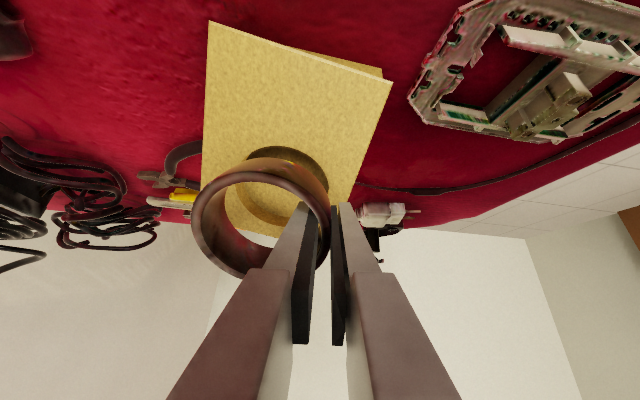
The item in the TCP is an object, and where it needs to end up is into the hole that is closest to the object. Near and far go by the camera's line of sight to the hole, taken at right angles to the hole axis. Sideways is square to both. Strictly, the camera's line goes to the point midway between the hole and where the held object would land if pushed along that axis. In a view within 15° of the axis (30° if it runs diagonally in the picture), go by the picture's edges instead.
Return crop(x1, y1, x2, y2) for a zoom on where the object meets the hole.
crop(170, 100, 360, 290)
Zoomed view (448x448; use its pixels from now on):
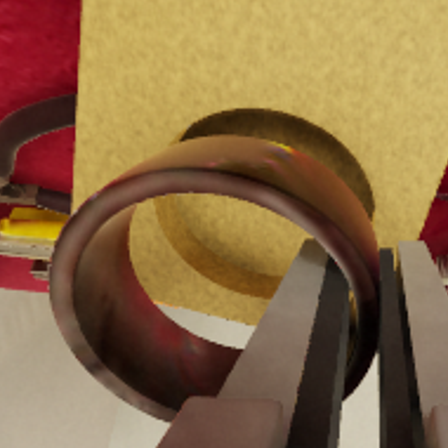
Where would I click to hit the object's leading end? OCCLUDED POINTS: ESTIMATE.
(243, 260)
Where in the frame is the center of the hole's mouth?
(264, 211)
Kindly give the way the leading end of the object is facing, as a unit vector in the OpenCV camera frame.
[0.03, -0.40, 0.92]
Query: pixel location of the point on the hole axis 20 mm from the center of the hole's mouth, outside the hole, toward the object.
(241, 257)
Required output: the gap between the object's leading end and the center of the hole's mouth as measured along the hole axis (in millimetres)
25.0
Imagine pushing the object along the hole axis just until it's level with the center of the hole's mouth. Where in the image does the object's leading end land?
(271, 202)
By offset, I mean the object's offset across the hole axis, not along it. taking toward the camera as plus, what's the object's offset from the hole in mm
+2.7 mm
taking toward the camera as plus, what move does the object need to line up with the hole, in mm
-2.7 mm
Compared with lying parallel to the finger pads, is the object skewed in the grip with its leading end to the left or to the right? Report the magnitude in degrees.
0°
